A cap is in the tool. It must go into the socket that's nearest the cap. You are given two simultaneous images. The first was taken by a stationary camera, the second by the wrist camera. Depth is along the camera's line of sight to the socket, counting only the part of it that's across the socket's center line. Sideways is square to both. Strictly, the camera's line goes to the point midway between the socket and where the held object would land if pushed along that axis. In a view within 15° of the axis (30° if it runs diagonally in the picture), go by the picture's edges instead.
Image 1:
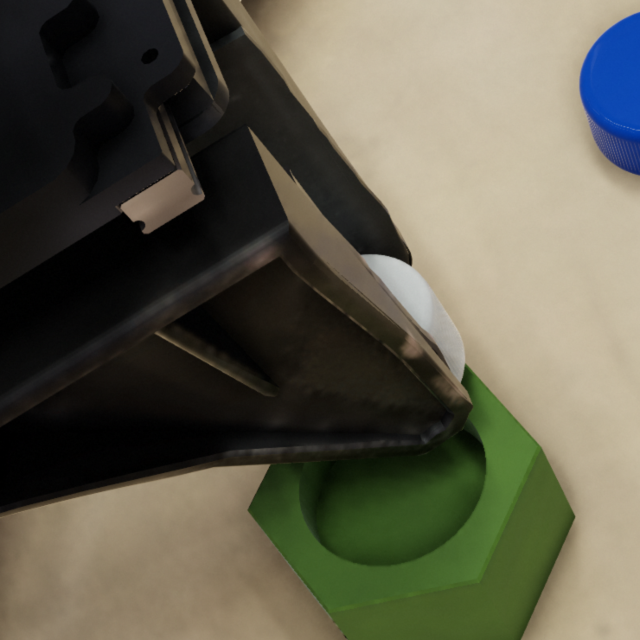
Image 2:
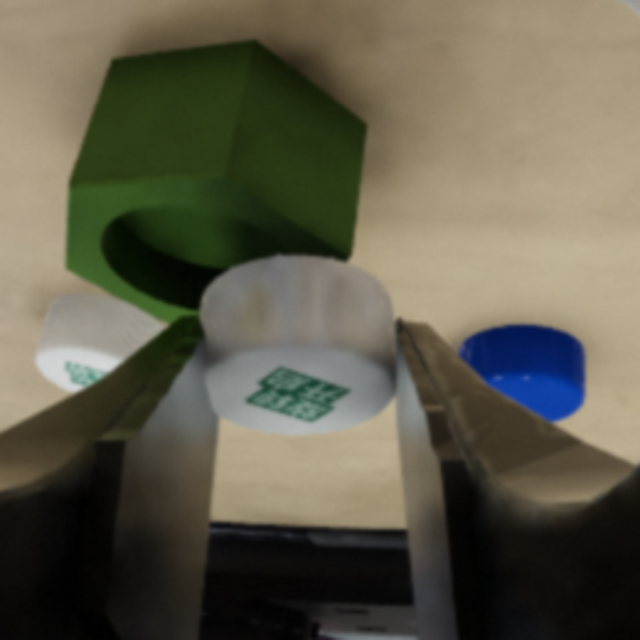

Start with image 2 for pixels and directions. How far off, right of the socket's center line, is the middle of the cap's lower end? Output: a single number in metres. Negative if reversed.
0.0165
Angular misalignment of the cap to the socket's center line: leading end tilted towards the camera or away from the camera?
away
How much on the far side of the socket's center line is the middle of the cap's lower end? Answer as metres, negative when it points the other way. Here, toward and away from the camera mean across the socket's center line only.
0.0020
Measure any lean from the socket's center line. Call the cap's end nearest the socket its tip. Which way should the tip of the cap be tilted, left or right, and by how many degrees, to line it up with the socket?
Right, 7 degrees
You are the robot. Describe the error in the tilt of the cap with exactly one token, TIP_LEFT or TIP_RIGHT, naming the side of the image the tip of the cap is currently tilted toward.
TIP_LEFT
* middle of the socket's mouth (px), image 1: (391, 477)
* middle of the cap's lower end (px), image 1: (380, 379)
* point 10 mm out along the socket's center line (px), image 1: (373, 448)
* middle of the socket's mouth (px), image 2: (198, 264)
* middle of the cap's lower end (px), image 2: (297, 309)
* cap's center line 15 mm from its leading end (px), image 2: (297, 394)
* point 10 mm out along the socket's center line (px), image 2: (186, 320)
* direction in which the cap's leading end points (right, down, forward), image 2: [-0.03, -0.77, 0.64]
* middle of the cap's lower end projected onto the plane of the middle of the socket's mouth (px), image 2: (299, 289)
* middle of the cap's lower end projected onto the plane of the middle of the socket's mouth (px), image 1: (386, 389)
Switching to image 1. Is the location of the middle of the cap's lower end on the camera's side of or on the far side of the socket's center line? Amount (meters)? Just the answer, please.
far side, 0.0152 m
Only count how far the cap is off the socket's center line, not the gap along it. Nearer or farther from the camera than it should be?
farther
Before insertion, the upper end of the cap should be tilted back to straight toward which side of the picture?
Right
